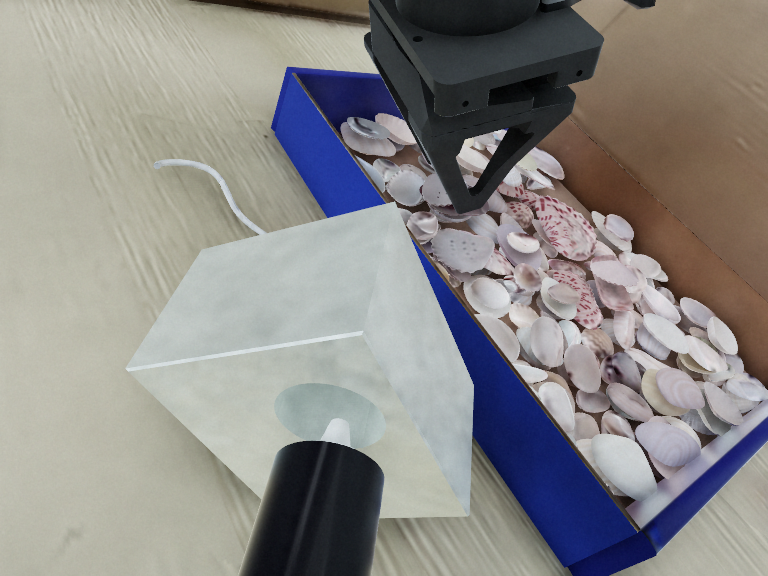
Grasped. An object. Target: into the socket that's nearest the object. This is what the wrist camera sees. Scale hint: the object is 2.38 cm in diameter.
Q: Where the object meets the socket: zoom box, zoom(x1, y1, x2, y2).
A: zoom(260, 326, 510, 576)
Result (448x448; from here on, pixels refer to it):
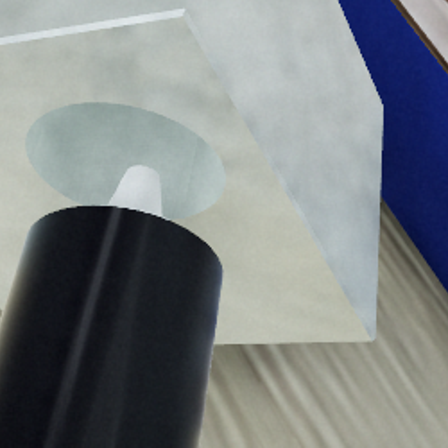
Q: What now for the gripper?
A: Shift the object 3 mm left and 1 mm farther from the camera. Then push it straight in.
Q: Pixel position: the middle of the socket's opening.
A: (124, 165)
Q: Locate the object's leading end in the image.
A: (143, 175)
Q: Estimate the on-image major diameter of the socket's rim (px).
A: 205
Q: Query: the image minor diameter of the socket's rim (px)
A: 110
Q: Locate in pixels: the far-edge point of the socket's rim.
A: (112, 215)
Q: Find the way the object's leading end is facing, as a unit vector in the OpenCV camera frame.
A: [0.13, -0.66, 0.74]
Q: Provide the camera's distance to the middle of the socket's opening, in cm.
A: 12.8 cm
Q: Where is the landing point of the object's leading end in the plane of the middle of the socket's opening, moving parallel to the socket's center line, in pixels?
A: (145, 164)
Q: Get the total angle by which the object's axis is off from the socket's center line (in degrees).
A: 2
